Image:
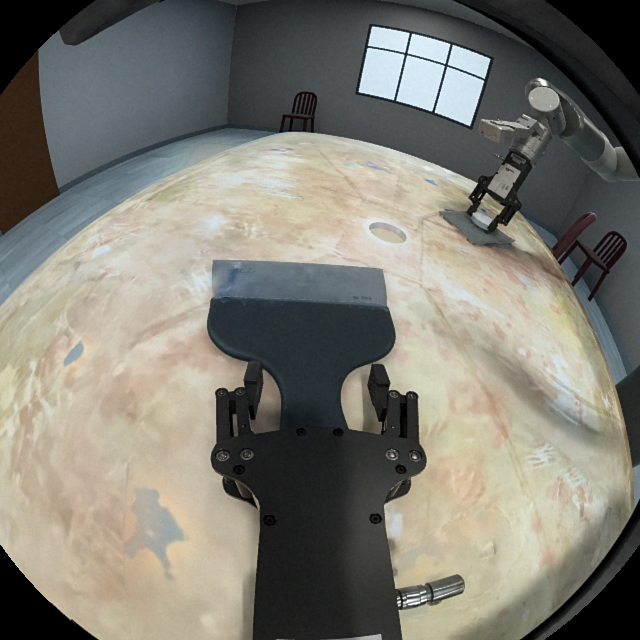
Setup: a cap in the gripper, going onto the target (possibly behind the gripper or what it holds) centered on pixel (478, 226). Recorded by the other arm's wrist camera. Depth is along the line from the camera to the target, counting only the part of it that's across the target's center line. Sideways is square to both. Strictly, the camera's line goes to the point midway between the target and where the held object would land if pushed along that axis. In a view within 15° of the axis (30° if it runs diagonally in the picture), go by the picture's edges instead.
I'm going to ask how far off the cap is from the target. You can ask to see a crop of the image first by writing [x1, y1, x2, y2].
[380, 160, 520, 300]
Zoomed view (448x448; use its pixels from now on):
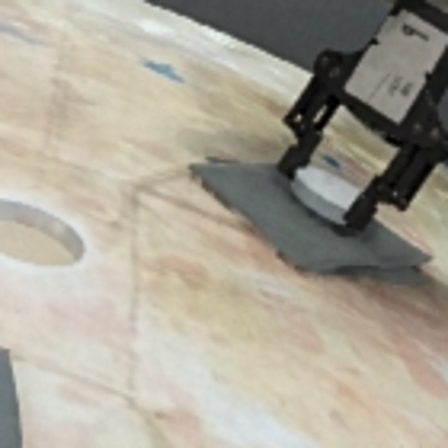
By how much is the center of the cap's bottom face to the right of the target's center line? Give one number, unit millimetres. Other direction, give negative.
+5.3
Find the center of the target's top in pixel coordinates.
(314, 212)
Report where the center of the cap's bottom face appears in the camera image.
(329, 203)
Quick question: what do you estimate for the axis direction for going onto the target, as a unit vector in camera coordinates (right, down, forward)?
[-0.14, 0.65, 0.74]
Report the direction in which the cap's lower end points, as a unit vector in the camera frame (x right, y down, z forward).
[-0.08, 0.64, 0.76]
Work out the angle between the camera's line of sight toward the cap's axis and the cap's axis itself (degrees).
71°
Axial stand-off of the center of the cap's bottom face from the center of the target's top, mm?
4.3 mm
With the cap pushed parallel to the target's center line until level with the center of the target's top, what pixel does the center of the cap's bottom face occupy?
(326, 209)
